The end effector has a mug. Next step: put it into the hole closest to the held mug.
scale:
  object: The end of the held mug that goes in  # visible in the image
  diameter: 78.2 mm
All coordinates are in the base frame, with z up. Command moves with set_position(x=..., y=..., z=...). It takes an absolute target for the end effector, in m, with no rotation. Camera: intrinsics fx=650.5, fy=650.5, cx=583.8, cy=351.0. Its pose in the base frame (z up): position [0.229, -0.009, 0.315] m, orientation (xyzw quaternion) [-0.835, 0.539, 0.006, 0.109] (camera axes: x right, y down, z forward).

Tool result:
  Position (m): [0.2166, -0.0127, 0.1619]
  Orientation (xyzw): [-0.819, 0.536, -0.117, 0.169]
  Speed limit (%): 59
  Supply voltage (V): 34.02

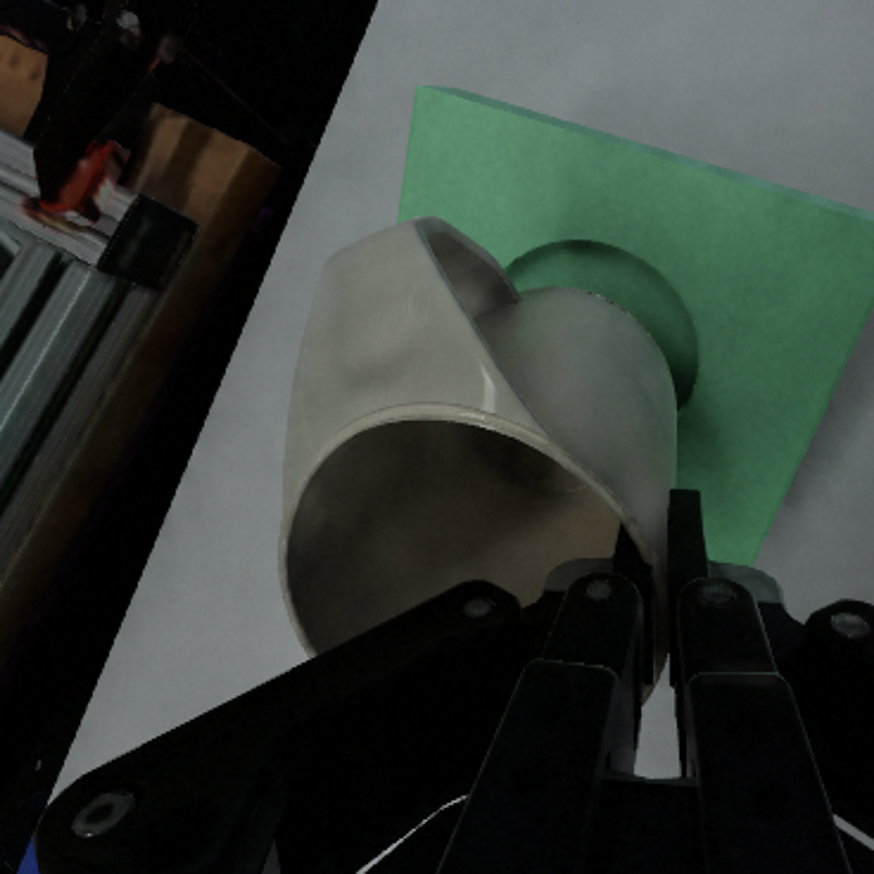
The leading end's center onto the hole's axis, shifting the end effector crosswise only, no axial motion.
set_position(x=0.2233, y=-0.0128, z=0.1658)
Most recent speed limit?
59%
